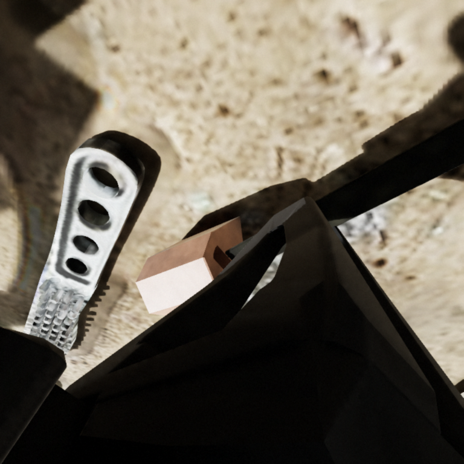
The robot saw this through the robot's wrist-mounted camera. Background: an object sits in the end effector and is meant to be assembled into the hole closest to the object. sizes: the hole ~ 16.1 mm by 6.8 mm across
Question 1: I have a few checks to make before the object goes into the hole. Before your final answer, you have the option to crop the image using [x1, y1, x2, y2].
[180, 220, 280, 320]
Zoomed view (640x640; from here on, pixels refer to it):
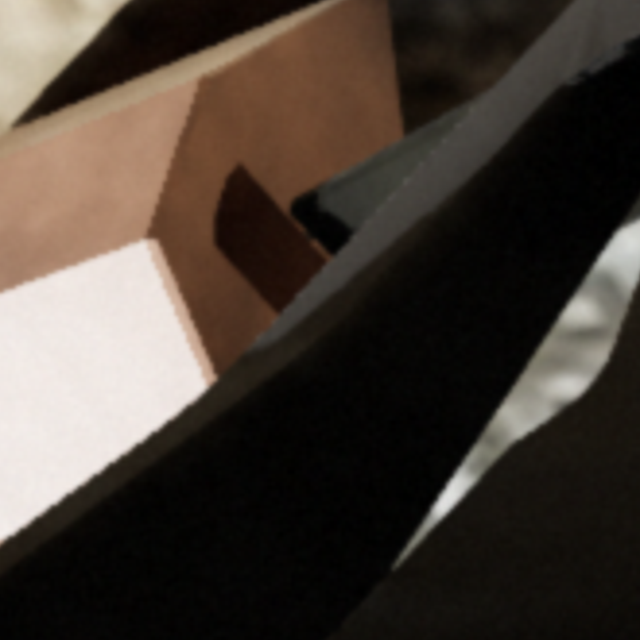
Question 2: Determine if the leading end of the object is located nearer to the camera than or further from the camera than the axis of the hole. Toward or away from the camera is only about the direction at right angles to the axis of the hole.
Nearer
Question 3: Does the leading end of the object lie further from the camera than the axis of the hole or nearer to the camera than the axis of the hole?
Nearer
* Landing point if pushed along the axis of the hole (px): (282,290)
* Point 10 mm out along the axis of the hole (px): (440,236)
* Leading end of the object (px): (349,268)
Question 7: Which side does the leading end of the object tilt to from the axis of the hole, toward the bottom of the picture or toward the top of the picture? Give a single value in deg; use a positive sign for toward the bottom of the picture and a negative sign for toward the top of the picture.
7
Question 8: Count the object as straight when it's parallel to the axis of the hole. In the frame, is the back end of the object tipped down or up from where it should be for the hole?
up
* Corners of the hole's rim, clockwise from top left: (234,155), (385,327), (365,411), (207,237)
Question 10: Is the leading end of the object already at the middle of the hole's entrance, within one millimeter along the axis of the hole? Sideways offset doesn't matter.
No
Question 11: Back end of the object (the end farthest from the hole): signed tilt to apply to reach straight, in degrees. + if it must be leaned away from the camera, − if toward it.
7°
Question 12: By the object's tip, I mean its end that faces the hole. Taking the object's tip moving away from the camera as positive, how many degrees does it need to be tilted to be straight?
-7°
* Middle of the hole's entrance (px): (300,284)
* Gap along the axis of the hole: 0.5 cm
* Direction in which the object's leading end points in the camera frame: [-0.70, 0.42, 0.58]
